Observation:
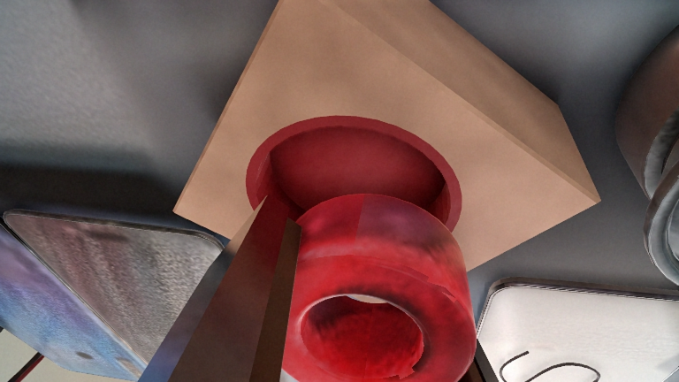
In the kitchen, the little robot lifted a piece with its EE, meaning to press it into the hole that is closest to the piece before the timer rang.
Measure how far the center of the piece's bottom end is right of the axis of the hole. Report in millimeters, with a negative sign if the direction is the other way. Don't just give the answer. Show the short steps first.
Leading end at (370, 268), hole at (350, 205)
Gap along the axis ≈ 8.1 mm
Pushed straight in, it lands at (374, 231)
Its miss has a component of 27.6 px right
Scale that way ≈ 5.51 px/mm
Offset = 27.6 / 5.51 = 5.0 mm
=> 5.0

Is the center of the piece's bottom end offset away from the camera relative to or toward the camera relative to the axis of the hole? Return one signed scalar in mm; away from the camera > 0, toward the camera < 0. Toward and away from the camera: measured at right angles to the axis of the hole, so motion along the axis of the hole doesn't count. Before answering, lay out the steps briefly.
Leading end at (370, 268), hole at (350, 205)
Gap along the axis ≈ 8.1 mm
Pushed straight in, it lands at (374, 231)
Its miss has a component of 21.7 px away from the camera
Scale that way ≈ 3.58 px/mm
Offset = 21.7 / 3.58 = 6.1 mm
=> 6.1

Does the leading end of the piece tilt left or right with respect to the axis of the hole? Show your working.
Leading end at (370, 268)
10 mm back along its center line: (364, 313)
If it were straight, that would be at (365, 322)
The difference has a component of 2.3 px left
At about 6.61 px/mm, that's 2.3 / 6.61 = 0.3 mm
Its back end leans asin(0.3 / 10) = 2° that way, so its leading end points right
=> Right

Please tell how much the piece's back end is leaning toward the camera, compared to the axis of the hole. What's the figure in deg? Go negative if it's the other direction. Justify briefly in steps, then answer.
Leading end at (370, 268)
10 mm back along its center line: (364, 313)
If it were straight, that would be at (365, 322)
The difference has a component of 7.4 px toward the camera
At about 3.09 px/mm, that's 7.4 / 3.09 = 2.4 mm
Its back end leans asin(2.4 / 10) = 14° that way, so its leading end points away from the camera
=> 14
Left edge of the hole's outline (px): (256, 192)
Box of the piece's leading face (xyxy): [283, 191, 464, 329]
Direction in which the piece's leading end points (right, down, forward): [0.16, -0.51, 0.84]
